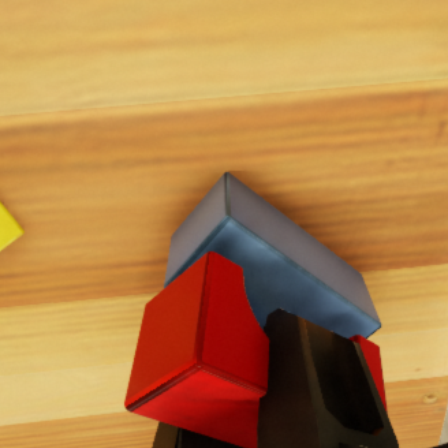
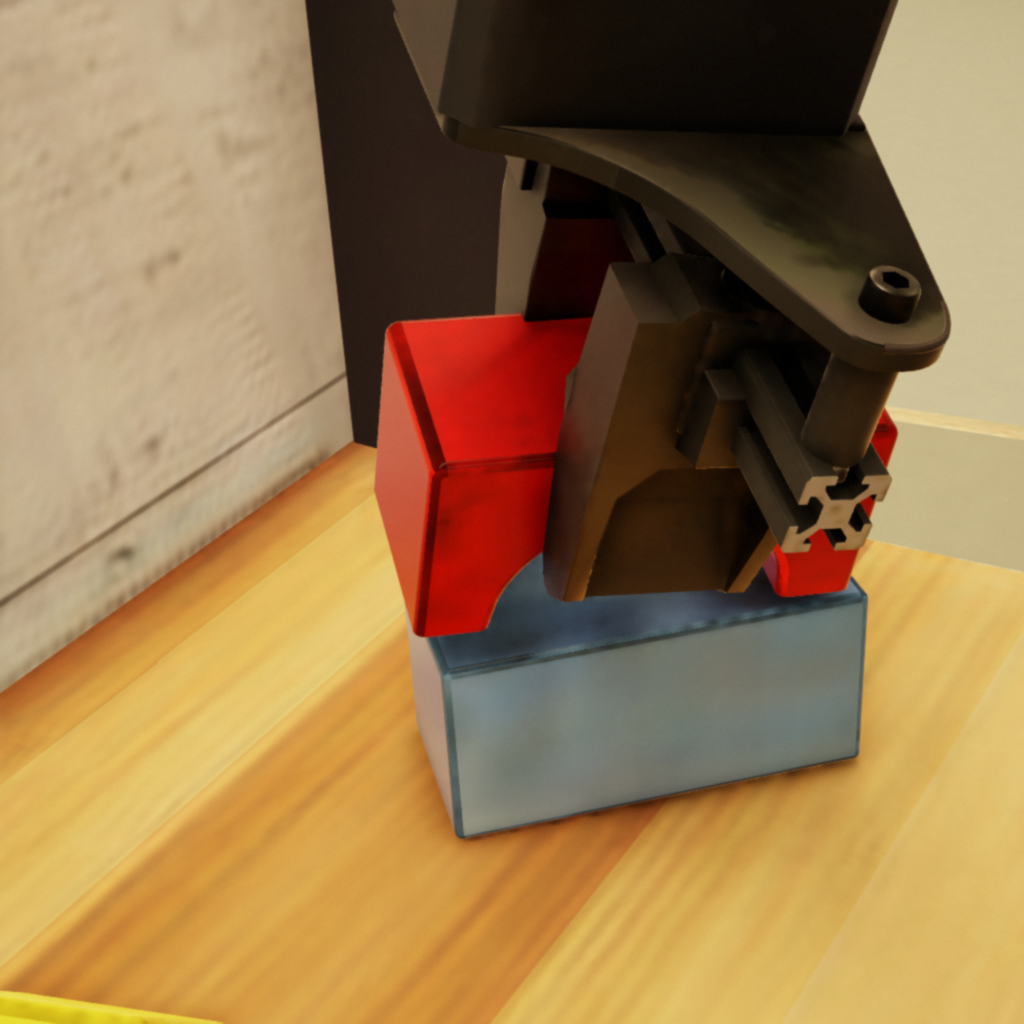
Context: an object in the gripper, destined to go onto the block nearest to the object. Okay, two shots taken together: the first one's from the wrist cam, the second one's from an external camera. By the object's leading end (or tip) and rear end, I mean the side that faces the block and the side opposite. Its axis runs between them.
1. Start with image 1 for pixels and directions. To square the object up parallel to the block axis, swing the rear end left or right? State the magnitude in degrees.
8 degrees right
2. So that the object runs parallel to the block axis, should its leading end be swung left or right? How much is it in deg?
8 degrees left
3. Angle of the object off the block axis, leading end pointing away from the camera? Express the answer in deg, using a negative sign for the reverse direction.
-15
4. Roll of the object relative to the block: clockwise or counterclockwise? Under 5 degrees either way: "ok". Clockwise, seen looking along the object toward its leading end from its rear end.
ok
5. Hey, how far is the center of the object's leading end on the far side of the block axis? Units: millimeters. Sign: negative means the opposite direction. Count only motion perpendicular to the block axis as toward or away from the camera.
-1.3
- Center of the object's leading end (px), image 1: (269, 326)
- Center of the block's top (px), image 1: (279, 309)
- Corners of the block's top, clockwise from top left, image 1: (227, 214), (385, 326), (318, 380), (160, 289)
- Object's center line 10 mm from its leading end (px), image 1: (268, 358)
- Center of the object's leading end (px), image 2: (608, 538)
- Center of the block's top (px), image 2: (629, 579)
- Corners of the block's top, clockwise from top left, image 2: (398, 565), (793, 496), (873, 594), (440, 675)
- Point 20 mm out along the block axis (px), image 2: (626, 454)
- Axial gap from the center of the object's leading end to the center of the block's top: 8.4 mm
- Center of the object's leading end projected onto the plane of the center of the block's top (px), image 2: (610, 590)
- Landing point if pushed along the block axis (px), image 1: (267, 307)
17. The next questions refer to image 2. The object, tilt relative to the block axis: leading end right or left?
Left
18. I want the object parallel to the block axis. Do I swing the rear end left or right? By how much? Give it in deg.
10 degrees left
